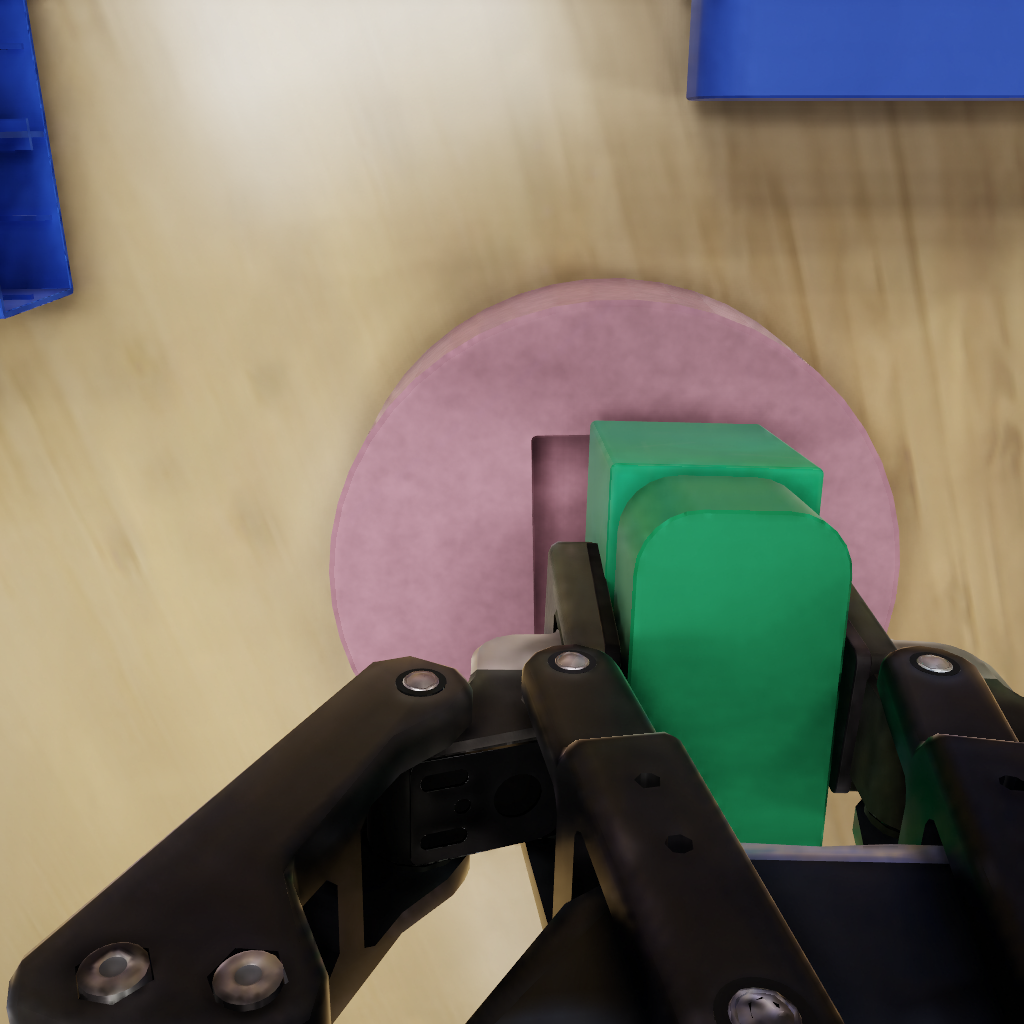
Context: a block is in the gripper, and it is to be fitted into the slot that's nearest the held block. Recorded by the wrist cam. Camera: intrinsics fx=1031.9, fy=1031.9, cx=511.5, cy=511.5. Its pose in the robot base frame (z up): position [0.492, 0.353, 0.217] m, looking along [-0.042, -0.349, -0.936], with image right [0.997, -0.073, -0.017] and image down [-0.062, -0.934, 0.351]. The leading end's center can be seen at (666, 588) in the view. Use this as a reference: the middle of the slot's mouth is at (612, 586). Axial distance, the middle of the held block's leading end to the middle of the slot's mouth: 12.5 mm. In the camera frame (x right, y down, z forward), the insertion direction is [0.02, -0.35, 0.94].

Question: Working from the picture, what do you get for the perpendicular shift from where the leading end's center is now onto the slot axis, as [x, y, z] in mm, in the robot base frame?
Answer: [-9.3, -4.9, 0.0]

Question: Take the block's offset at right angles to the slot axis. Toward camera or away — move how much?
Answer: 3 mm away from the camera.

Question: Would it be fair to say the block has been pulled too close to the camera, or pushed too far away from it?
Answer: pulled

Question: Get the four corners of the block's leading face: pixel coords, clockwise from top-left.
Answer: (590, 420), (763, 424), (735, 742), (576, 739)

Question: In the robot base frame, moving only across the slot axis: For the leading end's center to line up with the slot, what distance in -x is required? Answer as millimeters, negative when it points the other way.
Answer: 9

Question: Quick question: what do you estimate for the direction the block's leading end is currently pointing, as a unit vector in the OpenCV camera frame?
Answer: [0.00, -0.25, 0.97]

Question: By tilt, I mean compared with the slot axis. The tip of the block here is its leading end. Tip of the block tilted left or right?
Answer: Left

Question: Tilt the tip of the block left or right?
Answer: Right

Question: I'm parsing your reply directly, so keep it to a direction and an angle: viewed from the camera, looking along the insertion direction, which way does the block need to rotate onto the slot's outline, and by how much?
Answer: counterclockwise 2.6°

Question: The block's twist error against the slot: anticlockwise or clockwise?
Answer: The twist error is clockwise.

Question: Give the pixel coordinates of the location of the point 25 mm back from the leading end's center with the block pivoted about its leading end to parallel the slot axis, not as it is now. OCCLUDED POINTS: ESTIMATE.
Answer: (684, 651)

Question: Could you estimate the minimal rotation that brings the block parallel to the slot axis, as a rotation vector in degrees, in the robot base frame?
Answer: [6, -2, 0]

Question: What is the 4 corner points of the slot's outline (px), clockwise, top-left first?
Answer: (531, 435), (698, 433), (685, 722), (535, 724)

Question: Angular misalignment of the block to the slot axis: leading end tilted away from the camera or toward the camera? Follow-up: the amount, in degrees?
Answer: away, 5.5 degrees

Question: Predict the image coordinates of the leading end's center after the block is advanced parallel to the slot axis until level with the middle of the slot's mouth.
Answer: (658, 561)

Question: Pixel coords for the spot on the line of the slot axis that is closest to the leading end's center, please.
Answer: (617, 614)

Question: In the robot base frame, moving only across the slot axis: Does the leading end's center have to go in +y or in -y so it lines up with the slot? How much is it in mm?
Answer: -y, 5 mm

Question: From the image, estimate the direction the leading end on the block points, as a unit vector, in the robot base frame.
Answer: [-0.03, -0.10, -0.99]

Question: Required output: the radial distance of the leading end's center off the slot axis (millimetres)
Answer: 10 mm
